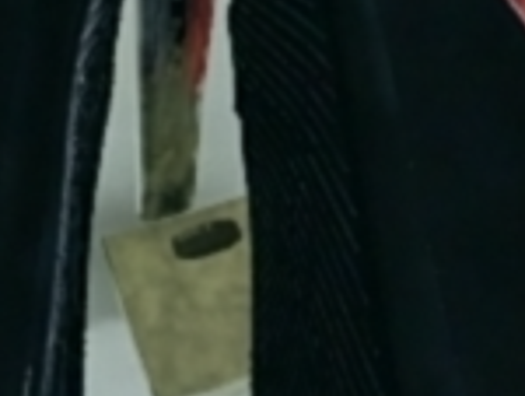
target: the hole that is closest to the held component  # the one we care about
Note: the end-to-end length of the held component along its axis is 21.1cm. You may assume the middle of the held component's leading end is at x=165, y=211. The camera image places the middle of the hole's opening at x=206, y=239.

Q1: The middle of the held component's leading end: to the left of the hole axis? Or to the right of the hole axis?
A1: left
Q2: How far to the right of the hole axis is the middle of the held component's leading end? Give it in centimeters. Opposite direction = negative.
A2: -0.78
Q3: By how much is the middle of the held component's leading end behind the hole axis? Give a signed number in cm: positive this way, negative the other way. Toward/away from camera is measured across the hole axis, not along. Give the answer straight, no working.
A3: +0.42
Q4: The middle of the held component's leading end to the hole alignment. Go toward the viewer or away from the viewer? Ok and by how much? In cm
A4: toward, 0.42 cm
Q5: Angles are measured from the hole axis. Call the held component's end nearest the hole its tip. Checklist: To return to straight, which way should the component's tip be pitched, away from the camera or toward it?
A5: The tip should be pitched 7.4° toward the camera.
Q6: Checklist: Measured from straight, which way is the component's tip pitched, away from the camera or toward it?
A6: The tip is pitched 7.4° away from the camera.
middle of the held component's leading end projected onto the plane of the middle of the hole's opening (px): x=166, y=222
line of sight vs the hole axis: 23.3°
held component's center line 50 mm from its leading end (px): x=172, y=105
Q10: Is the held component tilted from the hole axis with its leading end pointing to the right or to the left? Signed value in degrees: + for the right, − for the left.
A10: -2.9
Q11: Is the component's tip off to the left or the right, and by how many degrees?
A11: The left, 2.9°
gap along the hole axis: 0.54 cm
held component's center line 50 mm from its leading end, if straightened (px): x=153, y=68
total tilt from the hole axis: 7.9°
